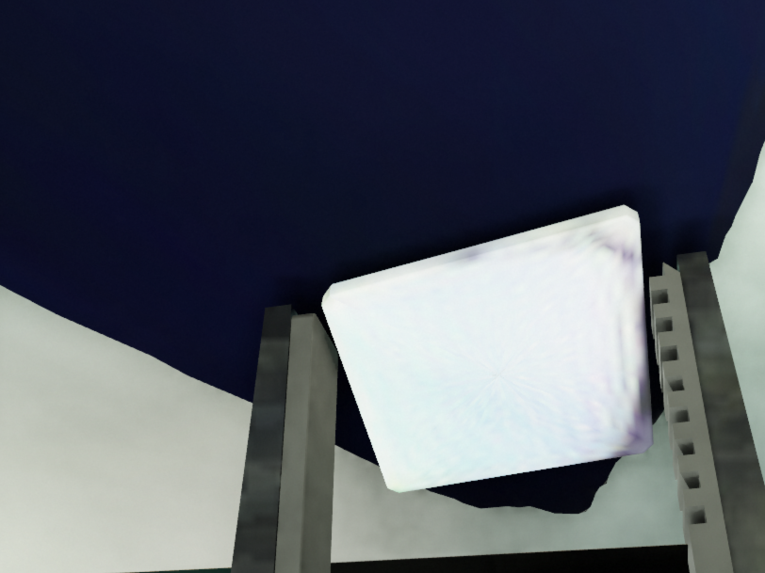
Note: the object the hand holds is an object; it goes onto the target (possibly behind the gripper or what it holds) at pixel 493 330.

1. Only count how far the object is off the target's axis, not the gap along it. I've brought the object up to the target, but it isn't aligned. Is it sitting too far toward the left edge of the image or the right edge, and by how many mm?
The right edge, 0.9 mm

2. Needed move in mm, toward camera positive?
2.1 mm
